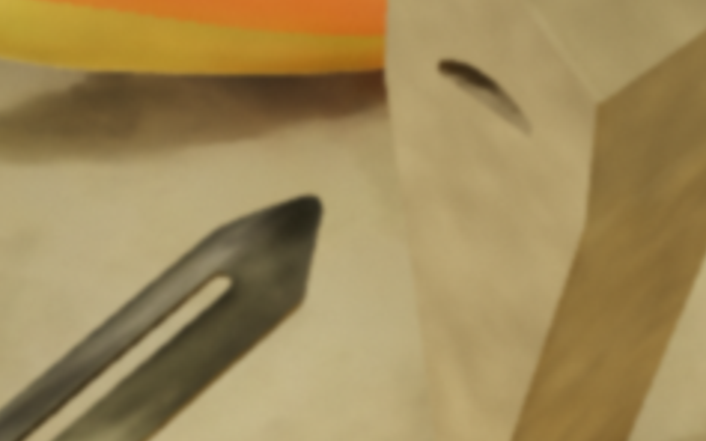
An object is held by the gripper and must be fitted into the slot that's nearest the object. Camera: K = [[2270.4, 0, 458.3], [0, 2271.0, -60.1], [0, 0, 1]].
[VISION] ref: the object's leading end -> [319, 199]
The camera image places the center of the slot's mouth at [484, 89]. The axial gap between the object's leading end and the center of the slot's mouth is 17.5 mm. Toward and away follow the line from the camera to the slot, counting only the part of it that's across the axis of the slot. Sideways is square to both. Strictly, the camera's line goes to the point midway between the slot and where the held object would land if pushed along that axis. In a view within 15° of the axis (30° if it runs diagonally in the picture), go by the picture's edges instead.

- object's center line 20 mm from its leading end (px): [119, 377]
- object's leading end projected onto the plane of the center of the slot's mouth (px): [482, 91]

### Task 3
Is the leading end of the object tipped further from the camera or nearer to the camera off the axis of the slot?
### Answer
nearer

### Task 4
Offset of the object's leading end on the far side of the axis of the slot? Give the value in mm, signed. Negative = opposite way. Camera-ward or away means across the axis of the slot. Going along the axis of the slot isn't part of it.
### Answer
0

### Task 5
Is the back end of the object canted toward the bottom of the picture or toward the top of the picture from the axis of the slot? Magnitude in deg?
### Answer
down, 8°

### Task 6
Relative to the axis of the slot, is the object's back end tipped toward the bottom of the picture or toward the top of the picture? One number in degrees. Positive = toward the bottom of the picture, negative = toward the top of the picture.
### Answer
8
